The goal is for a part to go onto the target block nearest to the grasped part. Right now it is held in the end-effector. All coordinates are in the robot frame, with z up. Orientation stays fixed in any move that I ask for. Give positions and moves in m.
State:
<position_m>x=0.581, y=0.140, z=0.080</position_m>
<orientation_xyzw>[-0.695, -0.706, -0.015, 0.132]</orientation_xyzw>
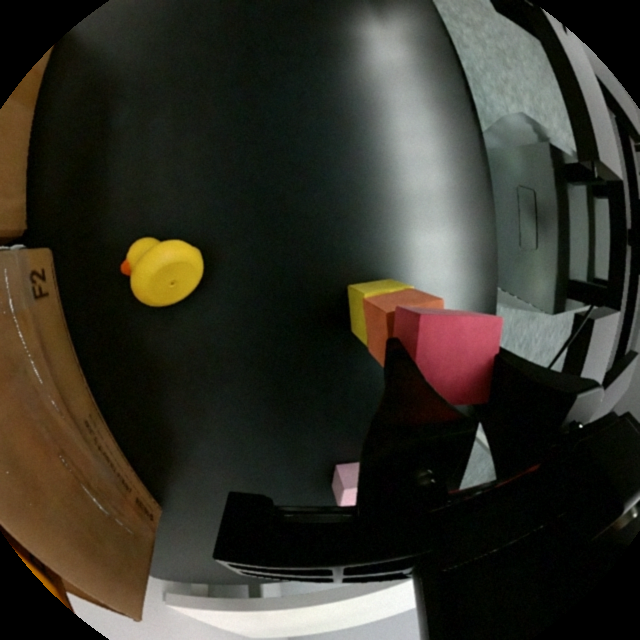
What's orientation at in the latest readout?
[-0.695, -0.706, -0.015, 0.132]

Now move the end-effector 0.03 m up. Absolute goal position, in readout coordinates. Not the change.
x=0.581, y=0.140, z=0.110
